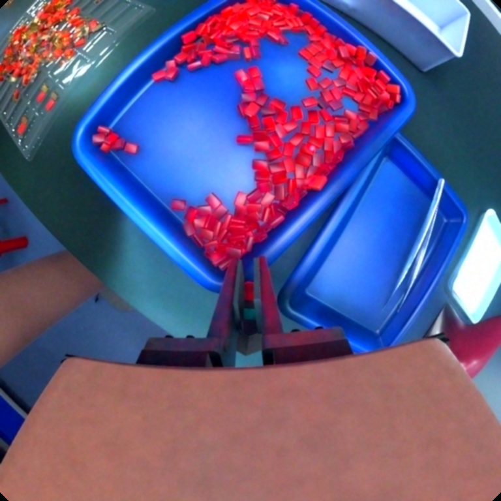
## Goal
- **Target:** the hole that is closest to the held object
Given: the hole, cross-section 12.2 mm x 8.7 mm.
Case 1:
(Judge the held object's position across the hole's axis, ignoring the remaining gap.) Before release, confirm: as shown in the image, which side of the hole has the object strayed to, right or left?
Left

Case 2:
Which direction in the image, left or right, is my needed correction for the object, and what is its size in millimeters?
Right, 1 mm

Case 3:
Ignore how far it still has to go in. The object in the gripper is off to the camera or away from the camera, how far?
Away from the camera, 5 mm.

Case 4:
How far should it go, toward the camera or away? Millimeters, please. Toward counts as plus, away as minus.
+5 mm

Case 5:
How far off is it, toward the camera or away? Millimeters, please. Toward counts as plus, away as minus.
-5 mm

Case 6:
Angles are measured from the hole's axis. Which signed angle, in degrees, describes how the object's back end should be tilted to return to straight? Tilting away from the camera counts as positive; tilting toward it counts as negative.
-9°
